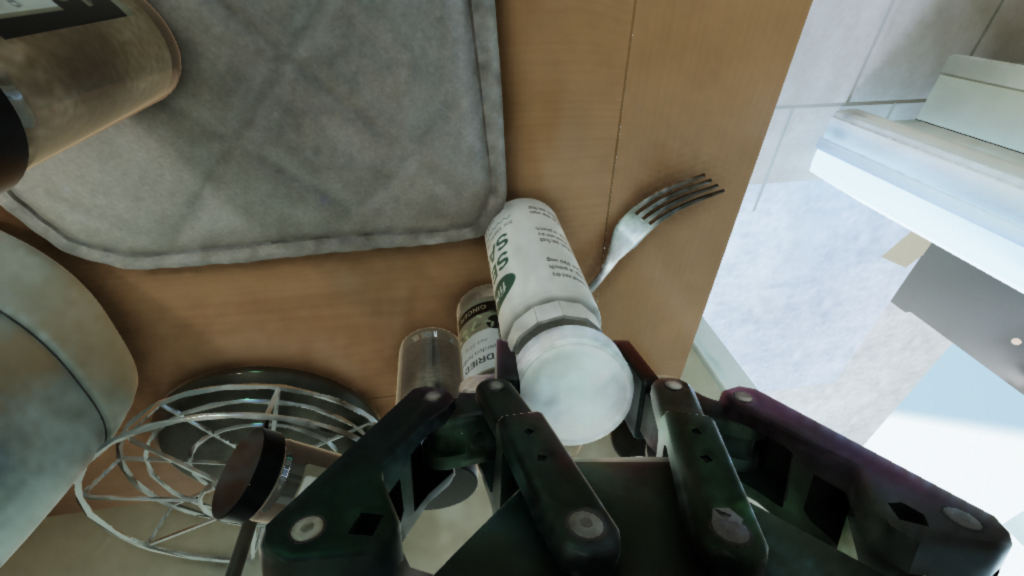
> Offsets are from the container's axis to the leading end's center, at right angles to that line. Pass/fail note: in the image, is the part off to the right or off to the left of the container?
Off to the right

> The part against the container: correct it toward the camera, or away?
toward the camera

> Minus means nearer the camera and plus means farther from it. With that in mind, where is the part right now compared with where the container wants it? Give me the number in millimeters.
+4 mm

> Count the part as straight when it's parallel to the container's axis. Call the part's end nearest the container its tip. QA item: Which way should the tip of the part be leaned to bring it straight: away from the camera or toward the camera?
The tip should be leaned 21.5° toward the camera.

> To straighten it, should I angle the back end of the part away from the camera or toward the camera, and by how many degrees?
Away from the camera, 21.5 degrees
